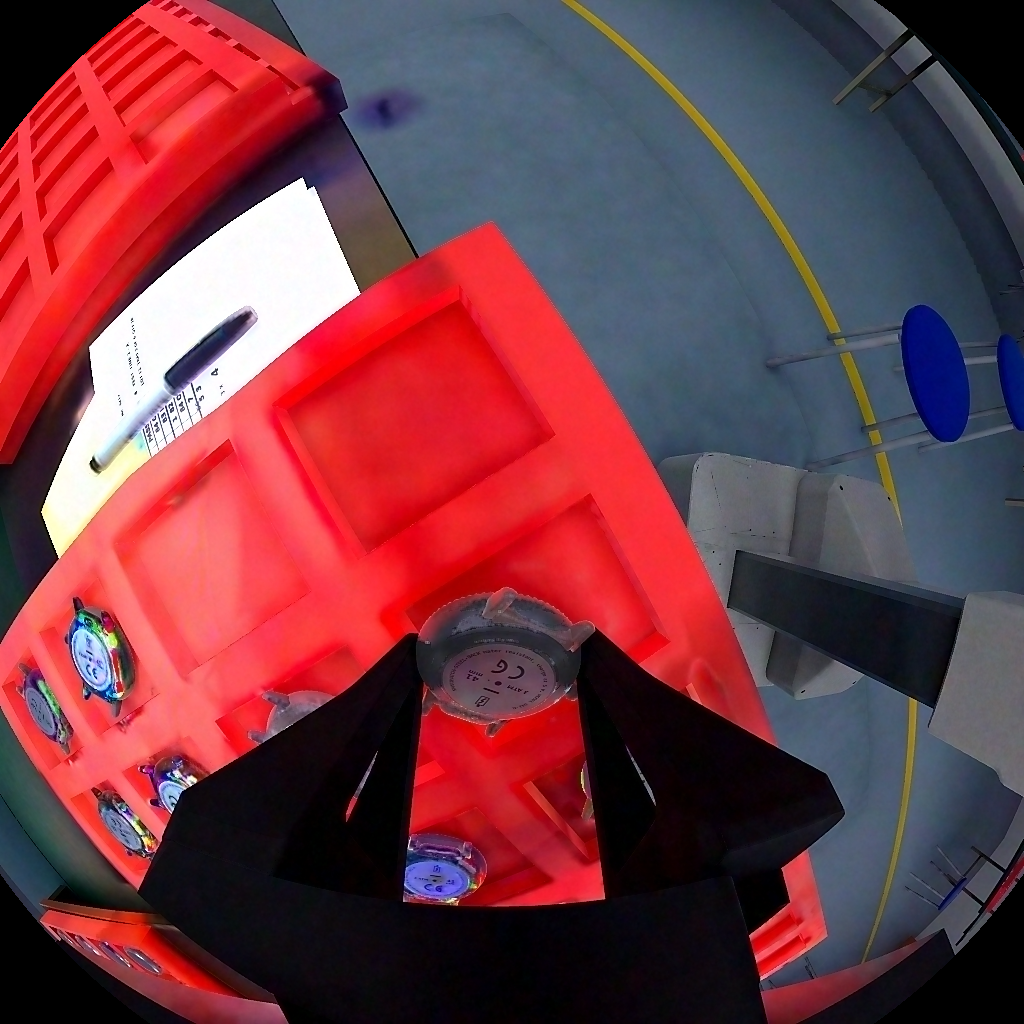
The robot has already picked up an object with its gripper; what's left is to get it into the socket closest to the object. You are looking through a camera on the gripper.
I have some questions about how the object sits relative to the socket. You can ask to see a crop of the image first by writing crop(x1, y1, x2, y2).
crop(200, 390, 810, 1000)
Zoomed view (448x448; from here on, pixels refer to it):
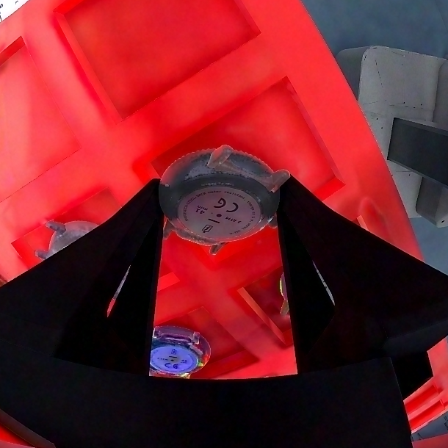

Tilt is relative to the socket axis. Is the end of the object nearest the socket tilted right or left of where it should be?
right

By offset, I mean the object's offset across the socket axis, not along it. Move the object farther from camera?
Yes

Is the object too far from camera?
No

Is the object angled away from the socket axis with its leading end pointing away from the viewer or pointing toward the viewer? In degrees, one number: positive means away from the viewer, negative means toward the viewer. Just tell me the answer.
-23

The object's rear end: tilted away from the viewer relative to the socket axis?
Yes

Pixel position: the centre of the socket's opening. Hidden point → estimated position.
(249, 178)

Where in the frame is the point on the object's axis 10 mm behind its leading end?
(219, 212)

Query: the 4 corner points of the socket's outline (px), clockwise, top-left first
(140, 165), (286, 74), (346, 183), (214, 264)

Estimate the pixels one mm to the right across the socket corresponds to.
2.5

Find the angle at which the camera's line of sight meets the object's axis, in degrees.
46°

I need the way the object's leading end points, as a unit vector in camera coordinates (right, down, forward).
[-0.02, -0.46, 0.89]

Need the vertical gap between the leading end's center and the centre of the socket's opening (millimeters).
14.0 mm

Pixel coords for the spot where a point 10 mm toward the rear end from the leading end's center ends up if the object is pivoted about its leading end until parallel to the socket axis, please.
(220, 202)

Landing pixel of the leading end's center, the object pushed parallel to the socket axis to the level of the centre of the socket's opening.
(217, 178)
